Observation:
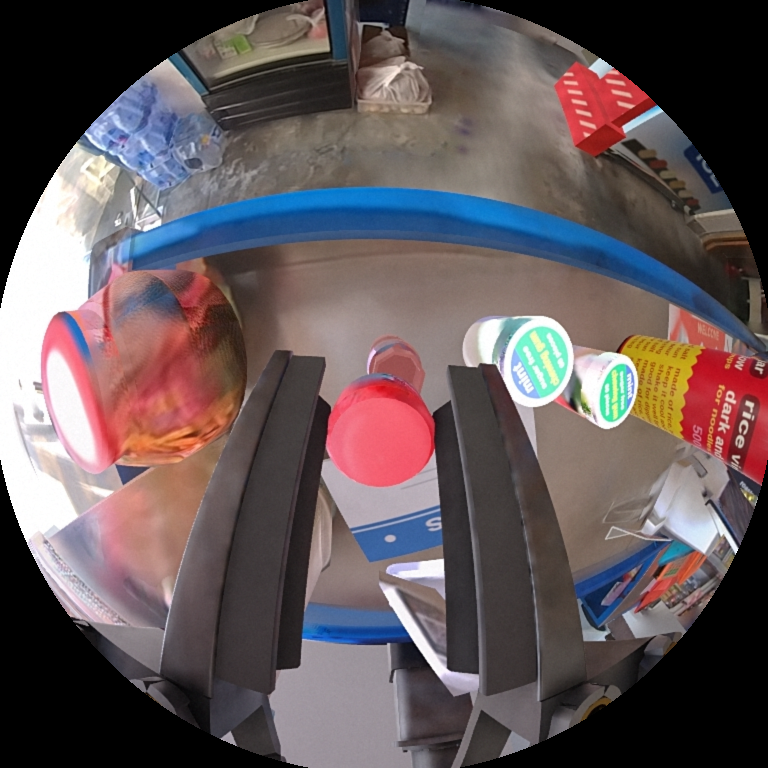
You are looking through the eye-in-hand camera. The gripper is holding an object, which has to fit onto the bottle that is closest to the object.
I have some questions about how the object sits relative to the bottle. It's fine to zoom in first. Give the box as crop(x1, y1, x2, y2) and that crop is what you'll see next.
crop(310, 270, 510, 470)
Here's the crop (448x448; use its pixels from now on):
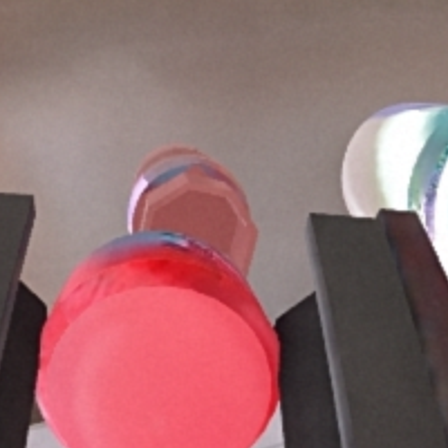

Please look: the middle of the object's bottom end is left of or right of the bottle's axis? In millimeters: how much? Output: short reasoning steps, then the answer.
Leading end at (156, 331), bottle at (198, 242)
Gap along the axis ≈ 34.1 mm
Pushed straight on, it lands at (154, 269)
Its miss has a component of 44.4 px left
Scale that way ≈ 5.17 px/mm
Offset = 44.4 / 5.17 = 8.6 mm
=> left, 8.6 mm

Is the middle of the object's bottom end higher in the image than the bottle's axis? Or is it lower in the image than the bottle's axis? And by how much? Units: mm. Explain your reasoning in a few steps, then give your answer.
Leading end at (156, 331), bottle at (198, 242)
Gap along the axis ≈ 34.1 mm
Pushed straight on, it lands at (154, 269)
Its miss has a component of 26.7 px down in the image
Scale that way ≈ 5.04 px/mm
Offset = 26.7 / 5.04 = 5.3 mm
=> lower, 5.3 mm

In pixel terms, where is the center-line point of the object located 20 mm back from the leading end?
(158, 397)

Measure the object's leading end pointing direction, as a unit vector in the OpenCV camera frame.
[-0.02, -0.24, 0.97]

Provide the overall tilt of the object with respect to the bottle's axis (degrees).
0°
